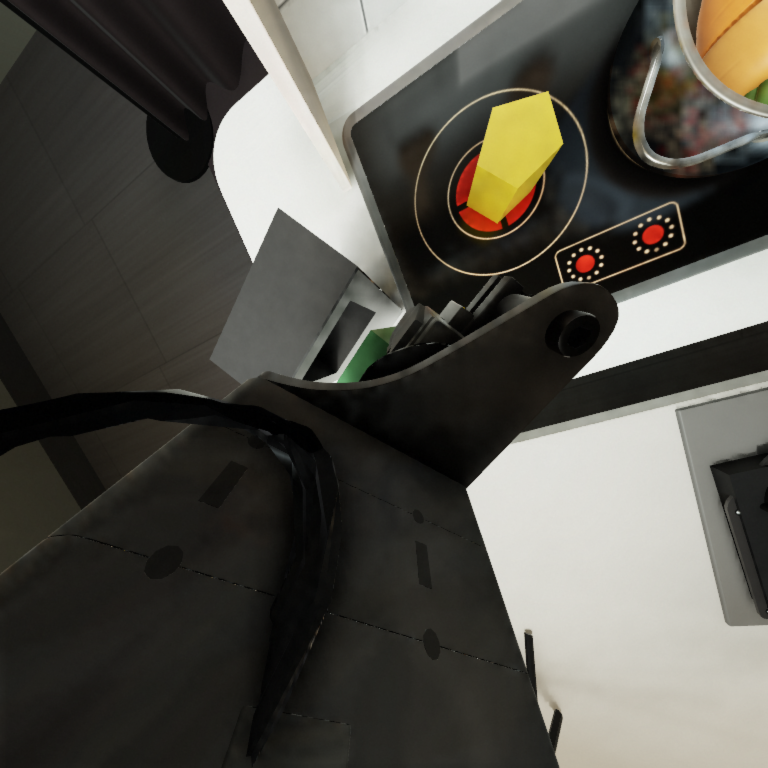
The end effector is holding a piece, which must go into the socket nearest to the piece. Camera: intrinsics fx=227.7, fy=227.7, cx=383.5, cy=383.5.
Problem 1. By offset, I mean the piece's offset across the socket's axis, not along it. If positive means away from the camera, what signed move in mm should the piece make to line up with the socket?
+3.8 mm
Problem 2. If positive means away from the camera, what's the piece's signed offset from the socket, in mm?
-3.8 mm
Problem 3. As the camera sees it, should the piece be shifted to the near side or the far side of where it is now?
the far side
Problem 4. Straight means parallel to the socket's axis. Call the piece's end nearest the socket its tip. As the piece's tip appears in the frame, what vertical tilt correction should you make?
Tip tilted down
